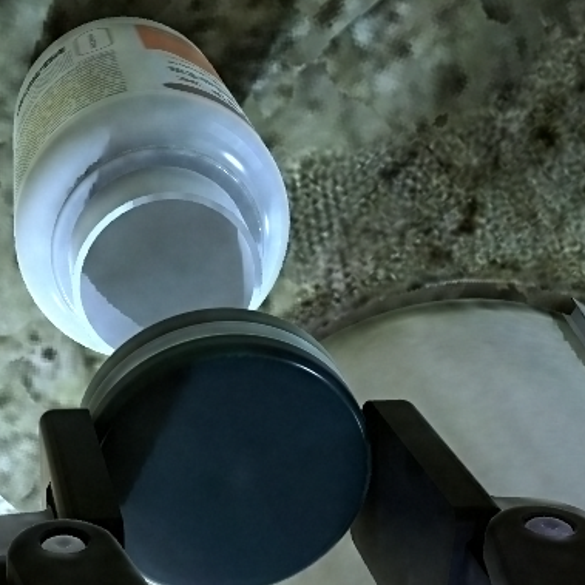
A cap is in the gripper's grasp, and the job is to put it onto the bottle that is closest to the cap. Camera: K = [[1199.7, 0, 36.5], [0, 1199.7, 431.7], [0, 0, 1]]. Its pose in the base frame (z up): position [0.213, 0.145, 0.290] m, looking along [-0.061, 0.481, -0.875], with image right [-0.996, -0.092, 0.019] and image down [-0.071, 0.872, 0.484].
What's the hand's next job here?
Move the cap 10.0 mm toward the camera. Then guide it straight on.

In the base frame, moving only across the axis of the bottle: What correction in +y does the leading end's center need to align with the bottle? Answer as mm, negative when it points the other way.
-9.2

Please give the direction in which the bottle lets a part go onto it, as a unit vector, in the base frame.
[0.00, 0.00, -1.00]

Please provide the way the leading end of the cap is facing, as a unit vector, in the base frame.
[0.00, 0.00, -1.00]

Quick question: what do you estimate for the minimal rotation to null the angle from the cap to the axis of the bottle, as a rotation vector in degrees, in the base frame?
[0, 0, 0]

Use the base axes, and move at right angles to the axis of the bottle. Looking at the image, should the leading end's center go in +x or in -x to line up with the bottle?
+x
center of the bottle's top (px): (167, 284)
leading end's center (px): (212, 433)
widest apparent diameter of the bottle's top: 193 px
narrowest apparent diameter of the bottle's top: 174 px
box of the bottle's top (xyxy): [71, 191, 262, 369]
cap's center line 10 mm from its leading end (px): (223, 469)
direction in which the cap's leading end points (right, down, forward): [-0.02, -0.48, 0.88]

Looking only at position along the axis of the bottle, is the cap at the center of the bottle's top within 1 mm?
no
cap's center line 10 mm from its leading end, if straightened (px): (223, 469)
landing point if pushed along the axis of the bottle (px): (182, 336)
